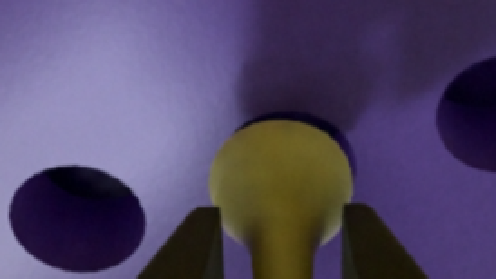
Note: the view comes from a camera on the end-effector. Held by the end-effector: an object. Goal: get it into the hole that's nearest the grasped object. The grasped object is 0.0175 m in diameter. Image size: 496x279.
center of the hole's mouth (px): (287, 169)
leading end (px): (280, 175)
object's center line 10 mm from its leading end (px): (280, 233)
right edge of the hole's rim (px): (356, 168)
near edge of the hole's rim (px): (287, 110)
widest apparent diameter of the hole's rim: 137 px
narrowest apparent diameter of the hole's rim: 111 px
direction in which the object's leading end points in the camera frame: [-0.03, -0.47, 0.88]
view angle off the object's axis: 41°
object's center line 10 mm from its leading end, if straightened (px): (280, 229)
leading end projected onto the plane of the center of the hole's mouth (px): (280, 134)

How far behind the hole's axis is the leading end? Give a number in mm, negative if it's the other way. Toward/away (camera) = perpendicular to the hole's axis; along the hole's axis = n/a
-5.6

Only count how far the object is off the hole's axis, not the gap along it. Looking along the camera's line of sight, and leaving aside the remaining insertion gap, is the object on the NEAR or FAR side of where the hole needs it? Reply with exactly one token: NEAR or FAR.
NEAR

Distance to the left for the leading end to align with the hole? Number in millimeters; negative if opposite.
-0.9

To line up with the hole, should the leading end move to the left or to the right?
right

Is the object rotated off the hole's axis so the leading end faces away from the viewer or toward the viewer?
toward
